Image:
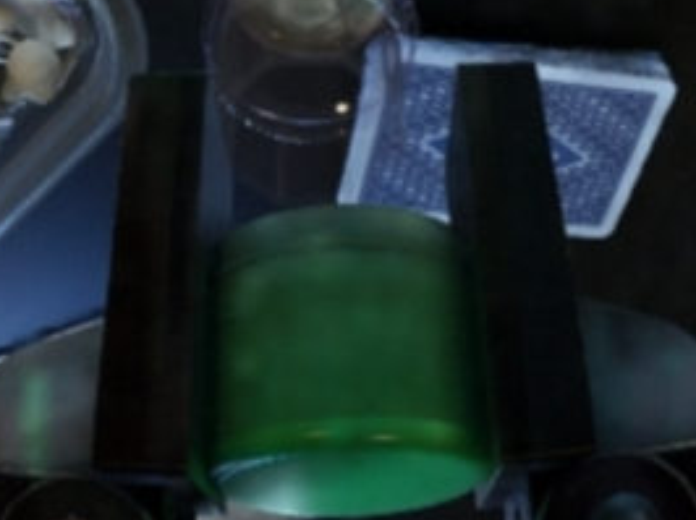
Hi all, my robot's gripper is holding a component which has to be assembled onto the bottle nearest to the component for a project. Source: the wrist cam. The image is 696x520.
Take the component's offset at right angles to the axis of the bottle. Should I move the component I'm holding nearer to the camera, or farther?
I should move it nearer.

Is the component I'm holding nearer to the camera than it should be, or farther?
It's farther than it should be.

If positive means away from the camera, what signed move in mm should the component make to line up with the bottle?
-5.3 mm

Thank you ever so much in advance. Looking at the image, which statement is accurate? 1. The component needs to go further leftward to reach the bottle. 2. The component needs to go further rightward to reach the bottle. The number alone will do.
1

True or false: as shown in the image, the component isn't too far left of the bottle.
True

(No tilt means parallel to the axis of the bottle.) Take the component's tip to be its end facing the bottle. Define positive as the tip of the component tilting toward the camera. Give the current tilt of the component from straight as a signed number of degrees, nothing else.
17

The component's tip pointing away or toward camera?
toward

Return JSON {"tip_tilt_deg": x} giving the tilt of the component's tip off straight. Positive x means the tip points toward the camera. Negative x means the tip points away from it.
{"tip_tilt_deg": 17}
